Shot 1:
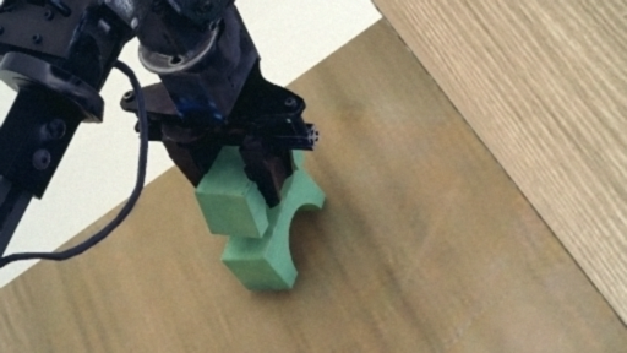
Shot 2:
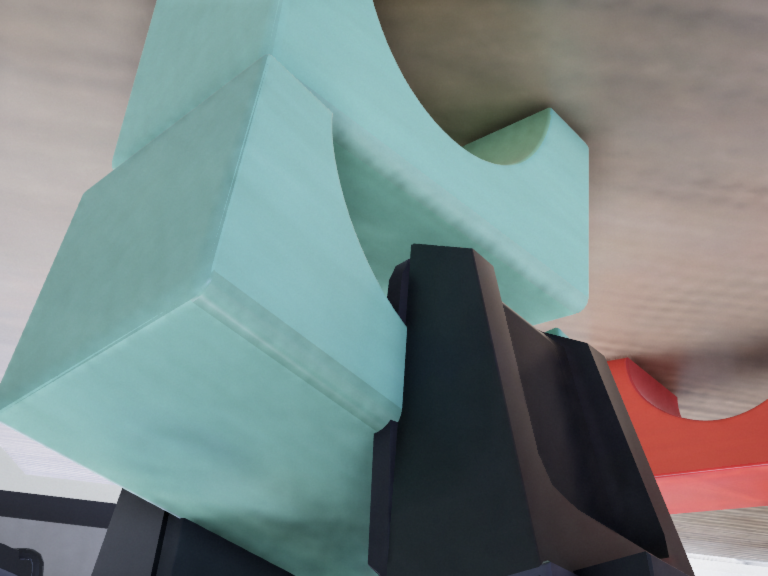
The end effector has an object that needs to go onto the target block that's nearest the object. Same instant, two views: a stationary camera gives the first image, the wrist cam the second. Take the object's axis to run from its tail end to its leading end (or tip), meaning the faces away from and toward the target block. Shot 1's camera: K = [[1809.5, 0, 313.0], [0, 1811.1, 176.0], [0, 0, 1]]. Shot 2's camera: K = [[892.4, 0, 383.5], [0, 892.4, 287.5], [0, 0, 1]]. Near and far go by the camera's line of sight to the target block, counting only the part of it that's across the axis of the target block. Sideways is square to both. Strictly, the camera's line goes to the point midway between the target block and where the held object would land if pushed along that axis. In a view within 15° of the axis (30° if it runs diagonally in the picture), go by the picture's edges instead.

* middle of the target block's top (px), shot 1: x=259, y=210
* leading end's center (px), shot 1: x=258, y=195
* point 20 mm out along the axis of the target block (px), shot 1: x=239, y=188
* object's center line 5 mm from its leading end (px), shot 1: x=256, y=189
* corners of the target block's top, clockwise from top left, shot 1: x=255, y=166, x=299, y=162, x=263, y=257, x=218, y=259
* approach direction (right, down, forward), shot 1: [0.48, 0.60, 0.64]
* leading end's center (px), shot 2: x=364, y=287
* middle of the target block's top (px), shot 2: x=369, y=250
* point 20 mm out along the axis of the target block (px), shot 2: x=353, y=394
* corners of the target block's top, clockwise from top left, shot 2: x=104, y=174, x=265, y=74, x=592, y=313, x=432, y=356
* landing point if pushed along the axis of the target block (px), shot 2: x=370, y=230
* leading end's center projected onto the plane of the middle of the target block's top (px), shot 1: x=266, y=205
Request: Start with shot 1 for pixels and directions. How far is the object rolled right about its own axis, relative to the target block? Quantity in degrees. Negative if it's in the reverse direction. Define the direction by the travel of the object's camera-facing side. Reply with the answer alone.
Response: -0.3
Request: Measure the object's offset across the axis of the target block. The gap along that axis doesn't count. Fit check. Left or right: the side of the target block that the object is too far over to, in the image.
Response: Right
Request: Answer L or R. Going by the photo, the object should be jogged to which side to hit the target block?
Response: L
